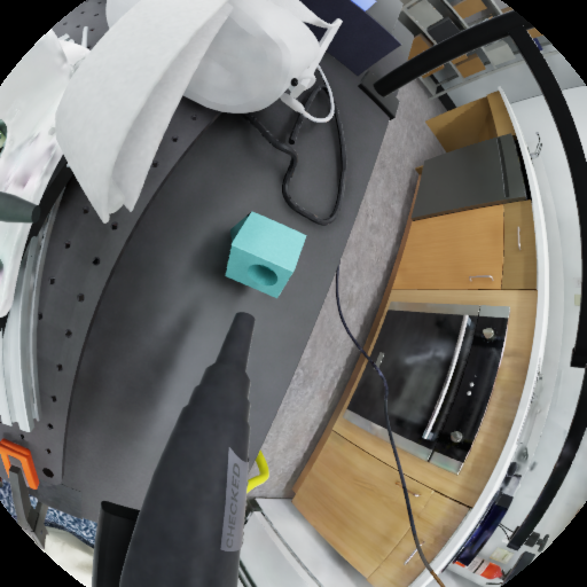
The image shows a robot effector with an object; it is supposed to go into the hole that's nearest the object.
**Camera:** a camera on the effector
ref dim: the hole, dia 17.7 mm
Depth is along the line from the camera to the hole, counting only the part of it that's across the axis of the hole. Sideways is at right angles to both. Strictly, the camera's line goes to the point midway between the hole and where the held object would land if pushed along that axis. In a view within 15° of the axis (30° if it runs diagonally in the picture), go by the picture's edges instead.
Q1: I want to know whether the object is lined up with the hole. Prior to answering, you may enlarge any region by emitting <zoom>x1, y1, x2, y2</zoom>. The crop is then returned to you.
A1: <zoom>170, 220, 340, 390</zoom>
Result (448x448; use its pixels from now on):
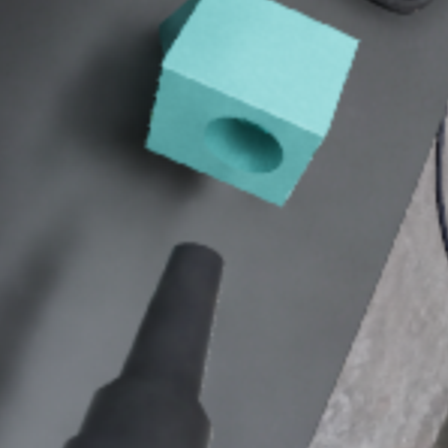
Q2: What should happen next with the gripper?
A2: Swing the object's tail end 5° left and 6° to the far side, pivoting on its leading end. Move the object 4.3 mm to the far side. Then push it straight in.
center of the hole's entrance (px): (243, 146)
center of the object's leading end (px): (197, 259)
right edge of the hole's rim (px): (282, 163)
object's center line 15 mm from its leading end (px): (176, 333)
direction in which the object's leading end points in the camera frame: [0.14, -0.77, 0.62]
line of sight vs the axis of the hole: 55°
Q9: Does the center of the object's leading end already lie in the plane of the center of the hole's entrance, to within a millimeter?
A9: no
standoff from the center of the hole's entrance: 29.1 mm
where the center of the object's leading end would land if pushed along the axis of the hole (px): (249, 135)
